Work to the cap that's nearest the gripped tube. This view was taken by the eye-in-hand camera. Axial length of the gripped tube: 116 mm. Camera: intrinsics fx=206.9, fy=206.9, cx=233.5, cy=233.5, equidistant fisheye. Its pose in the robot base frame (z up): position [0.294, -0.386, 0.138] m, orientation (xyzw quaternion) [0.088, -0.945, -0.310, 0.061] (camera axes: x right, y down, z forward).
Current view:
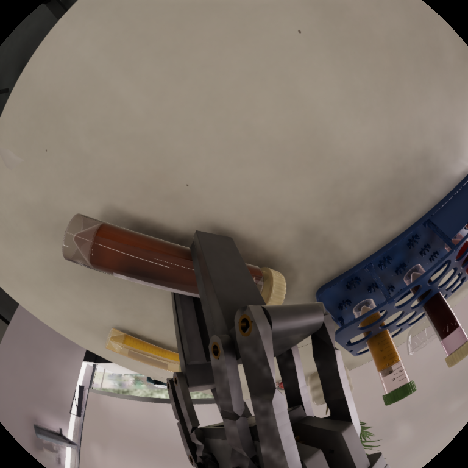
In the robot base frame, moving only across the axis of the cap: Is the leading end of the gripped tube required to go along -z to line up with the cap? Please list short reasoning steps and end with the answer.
Move down in the image ≈ 1.8 mm, along [0.23, 0.67, 0.71]
Move farther from the camera ≈ -0.4 mm, along [0.19, 0.68, -0.71]
z: 1.8 × 0.71 + -0.4 × -0.71 = 1.6 mm
Final answer: No
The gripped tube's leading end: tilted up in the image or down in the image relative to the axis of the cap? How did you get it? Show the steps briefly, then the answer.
Leading end at (252, 286)
50 mm back along its center line: (178, 269)
If it were straight, that would be at (180, 261)
The difference has a component of 8.2 px down in the image
At about 1.7 px/mm, that's 8.2 / 1.7 = 4.8 mm
Its back end leans asin(4.8 / 50) = 6° that way, so its leading end points up in the image
Final answer: Up
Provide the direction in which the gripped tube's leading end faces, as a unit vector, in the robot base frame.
[-0.96, 0.27, -0.08]
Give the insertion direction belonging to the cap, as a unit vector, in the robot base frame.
[-0.95, 0.30, 0.02]
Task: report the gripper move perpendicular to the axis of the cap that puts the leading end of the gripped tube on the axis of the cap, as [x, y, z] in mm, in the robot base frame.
[0.3, 1.0, 1.6]
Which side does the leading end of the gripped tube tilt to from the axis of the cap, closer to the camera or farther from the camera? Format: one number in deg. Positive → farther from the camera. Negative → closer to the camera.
+3
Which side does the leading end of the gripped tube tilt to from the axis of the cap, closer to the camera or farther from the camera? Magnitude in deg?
3 degrees farther
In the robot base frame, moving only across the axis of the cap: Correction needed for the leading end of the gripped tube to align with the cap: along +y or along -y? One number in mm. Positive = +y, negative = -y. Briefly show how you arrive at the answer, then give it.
Move down in the image ≈ 1.8 mm, along [0.23, 0.67, 0.71]
Move farther from the camera ≈ -0.4 mm, along [0.19, 0.68, -0.71]
y: 1.8 × 0.67 + -0.4 × 0.68 = 0.9 mm
Final answer: +0.9
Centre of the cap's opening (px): (257, 290)
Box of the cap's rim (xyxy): [246, 271, 270, 311]
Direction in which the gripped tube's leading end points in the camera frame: [0.88, 0.29, 0.38]
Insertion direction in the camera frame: [0.87, 0.37, 0.32]
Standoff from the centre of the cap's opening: 4.9 mm
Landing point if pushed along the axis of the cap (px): (258, 288)
